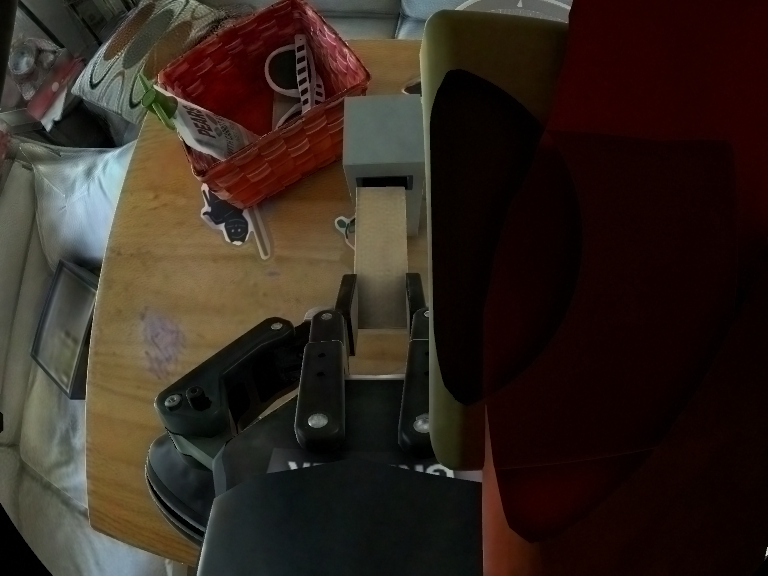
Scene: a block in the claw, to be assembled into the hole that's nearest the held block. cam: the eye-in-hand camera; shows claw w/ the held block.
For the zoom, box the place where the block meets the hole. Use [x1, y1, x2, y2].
[270, 130, 540, 400]
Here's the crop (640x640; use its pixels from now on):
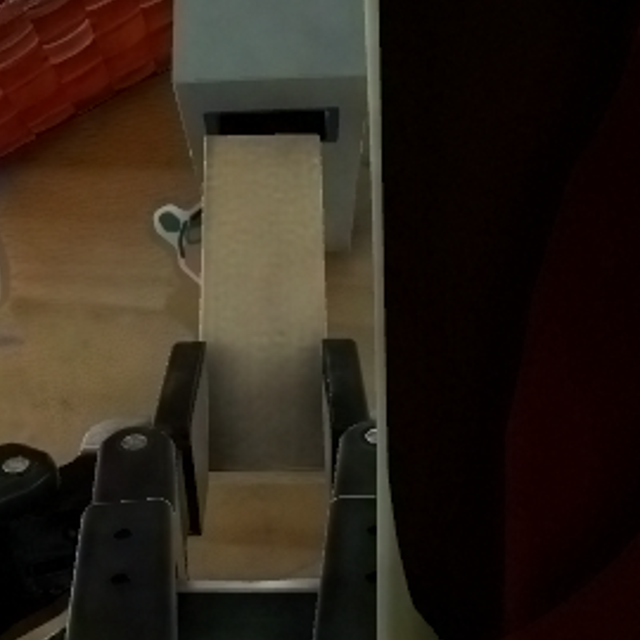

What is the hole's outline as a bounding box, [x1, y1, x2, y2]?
[214, 110, 328, 144]

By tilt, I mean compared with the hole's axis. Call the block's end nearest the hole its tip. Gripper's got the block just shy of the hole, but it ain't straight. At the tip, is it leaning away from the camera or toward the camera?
Away

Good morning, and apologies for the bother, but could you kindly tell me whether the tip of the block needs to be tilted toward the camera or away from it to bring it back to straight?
Toward

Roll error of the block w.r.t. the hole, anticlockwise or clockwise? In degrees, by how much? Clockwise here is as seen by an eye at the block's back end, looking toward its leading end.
2° clockwise

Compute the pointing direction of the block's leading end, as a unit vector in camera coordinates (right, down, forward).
[-0.01, -0.95, 0.30]

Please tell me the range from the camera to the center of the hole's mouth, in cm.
21.8 cm

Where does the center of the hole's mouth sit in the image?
[272, 127]

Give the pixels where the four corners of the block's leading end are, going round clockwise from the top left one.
[204, 134], [320, 133], [317, 165], [208, 166]

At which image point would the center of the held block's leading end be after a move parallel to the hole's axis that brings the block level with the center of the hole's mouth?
[261, 115]

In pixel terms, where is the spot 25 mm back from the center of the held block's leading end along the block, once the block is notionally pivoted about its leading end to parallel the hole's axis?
[265, 253]

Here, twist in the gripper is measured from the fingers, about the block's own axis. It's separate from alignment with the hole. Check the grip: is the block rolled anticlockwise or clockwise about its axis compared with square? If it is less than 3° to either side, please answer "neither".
neither

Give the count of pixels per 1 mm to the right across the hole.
4.3

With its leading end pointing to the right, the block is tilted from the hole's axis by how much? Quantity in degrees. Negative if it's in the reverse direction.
+1

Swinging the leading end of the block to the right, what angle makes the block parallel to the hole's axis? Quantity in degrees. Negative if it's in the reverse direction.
-1

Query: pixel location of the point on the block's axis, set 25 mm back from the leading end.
[263, 249]

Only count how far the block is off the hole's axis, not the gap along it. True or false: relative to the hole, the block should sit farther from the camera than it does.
True

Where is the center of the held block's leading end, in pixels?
[262, 150]
